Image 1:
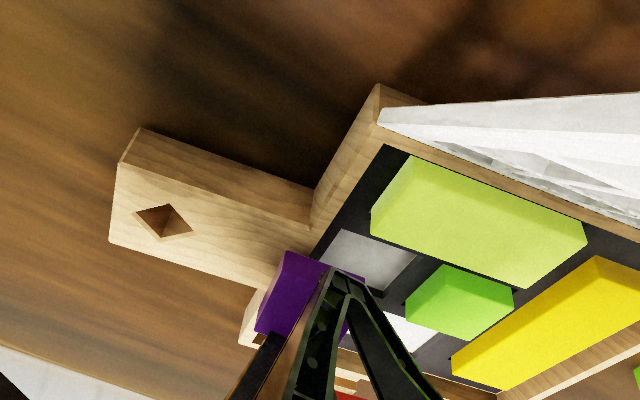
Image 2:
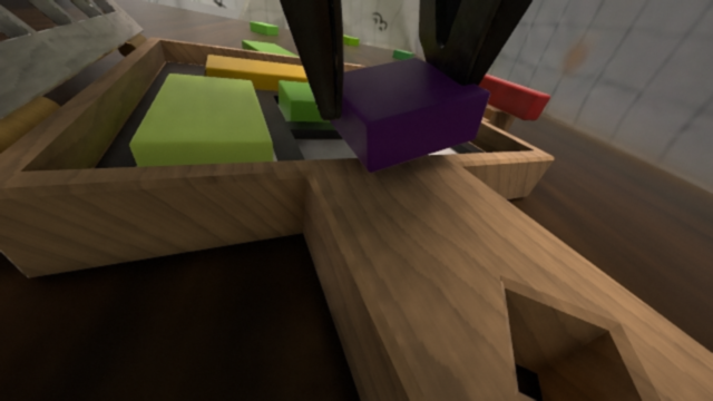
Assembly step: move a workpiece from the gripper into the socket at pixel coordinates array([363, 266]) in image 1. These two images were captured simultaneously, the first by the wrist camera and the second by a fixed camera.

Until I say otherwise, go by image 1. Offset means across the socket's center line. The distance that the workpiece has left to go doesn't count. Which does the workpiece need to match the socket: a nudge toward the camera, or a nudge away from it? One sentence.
It needs a nudge away from the camera.
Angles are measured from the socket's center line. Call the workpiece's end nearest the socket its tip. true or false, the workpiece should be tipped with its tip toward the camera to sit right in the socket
true
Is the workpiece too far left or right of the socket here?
left
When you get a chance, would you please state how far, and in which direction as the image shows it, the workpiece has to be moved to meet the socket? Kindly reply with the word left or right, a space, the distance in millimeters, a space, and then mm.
right 16.7 mm
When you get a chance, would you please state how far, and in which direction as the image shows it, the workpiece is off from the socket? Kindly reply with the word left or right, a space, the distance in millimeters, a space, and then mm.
left 16.7 mm
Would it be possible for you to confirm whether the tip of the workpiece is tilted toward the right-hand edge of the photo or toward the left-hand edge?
It is tilted toward the left-hand edge.
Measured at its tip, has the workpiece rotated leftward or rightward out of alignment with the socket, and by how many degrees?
Leftward, 3°
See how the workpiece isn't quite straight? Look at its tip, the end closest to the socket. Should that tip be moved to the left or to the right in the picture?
Right
